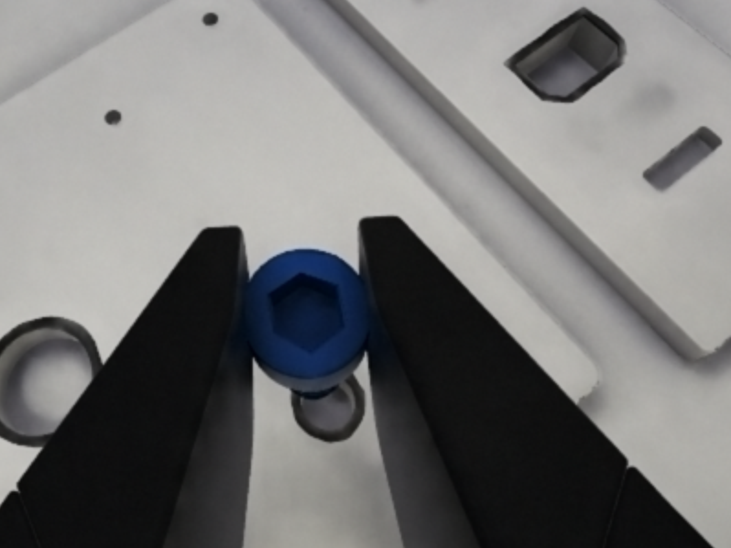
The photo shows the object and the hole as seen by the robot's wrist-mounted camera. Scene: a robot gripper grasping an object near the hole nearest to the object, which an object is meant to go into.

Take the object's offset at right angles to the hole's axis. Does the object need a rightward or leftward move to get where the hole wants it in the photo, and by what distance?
Rightward, 2.8 mm
